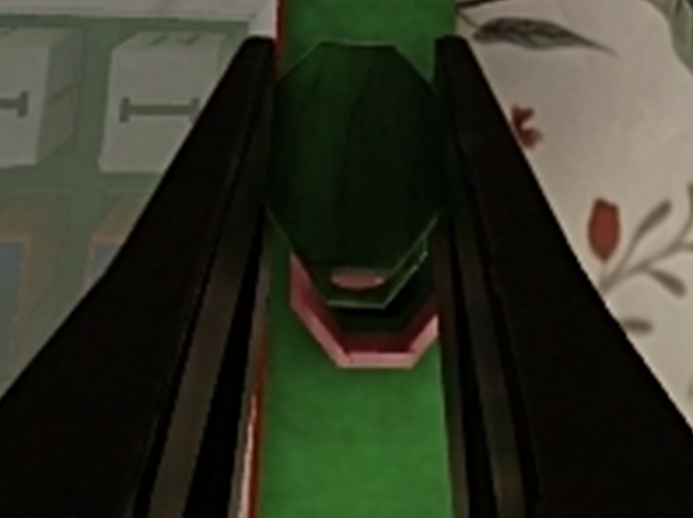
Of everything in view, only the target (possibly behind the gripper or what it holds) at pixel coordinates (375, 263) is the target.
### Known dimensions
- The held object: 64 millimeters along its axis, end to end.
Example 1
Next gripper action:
Tilt the held object's rear end 25.4 degrees further from the camera, pivoting on its leading end. Shift the held object 2 mm to the right and 11 mm further from the camera. Then push it straight in.
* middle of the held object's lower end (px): [358, 225]
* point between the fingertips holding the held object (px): [355, 80]
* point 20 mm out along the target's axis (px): [382, 318]
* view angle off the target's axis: 20.7 degrees
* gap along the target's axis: 14 mm
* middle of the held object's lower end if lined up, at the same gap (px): [380, 300]
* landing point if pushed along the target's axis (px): [356, 196]
